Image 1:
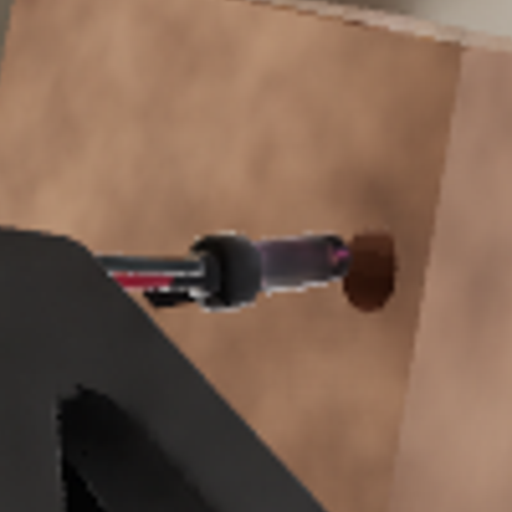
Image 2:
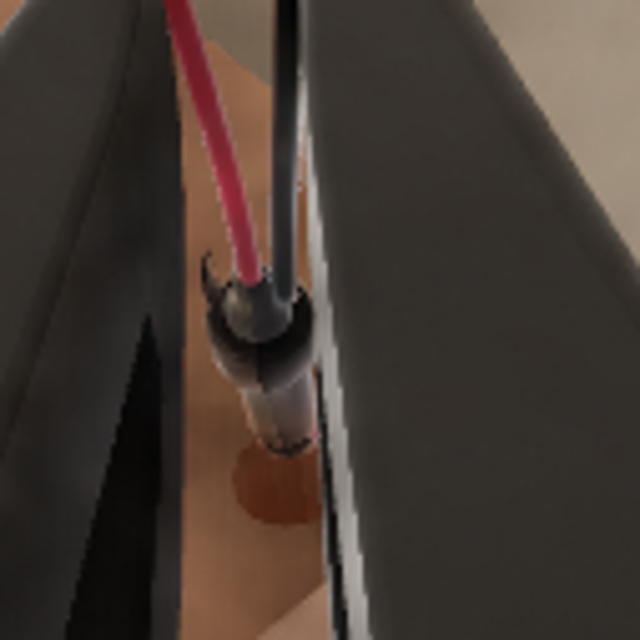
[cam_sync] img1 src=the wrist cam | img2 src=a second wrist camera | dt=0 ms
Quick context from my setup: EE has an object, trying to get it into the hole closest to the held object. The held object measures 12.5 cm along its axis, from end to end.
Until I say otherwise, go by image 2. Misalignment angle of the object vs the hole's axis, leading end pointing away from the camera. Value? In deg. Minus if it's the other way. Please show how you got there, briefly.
If it were straight, the object would be seen about 34° from end-on
It's seen about 25° from end-on
Its tail end leans 34 - 25 = 9° closer to the camera, so its leading end points farther from the camera
=> 9

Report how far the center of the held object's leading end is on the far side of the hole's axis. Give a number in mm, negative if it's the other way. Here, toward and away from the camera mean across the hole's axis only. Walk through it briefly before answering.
Image 2: leading end at (289, 433), hole at (295, 475)
Image 1: leading end at (339, 256), hole at (370, 267)
Let g be the gap along the axis, d the offset away from image 2's camera, and s the offset to the right in image 2
s ≈ 0.1 mm
In image 2 it looks 2.3 mm out along the axis: 0.55 g + 0.84 d = 2.3
In image 1 it looks -0.6 mm across the axis (down is positive): -0.67 d - 0.74 s = -0.6
Solving: g = 3.0 mm, d = 0.8 mm
=> 0.8
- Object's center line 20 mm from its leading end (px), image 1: (156, 277)
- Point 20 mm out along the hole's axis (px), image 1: (172, 251)
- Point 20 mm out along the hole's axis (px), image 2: (255, 252)
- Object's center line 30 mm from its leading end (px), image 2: (226, 148)
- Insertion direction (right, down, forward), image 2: [0.10, 0.67, 0.74]
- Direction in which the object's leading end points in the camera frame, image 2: [0.09, 0.53, 0.84]
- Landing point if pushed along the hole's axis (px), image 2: (294, 461)
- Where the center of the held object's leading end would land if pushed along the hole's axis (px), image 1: (365, 258)
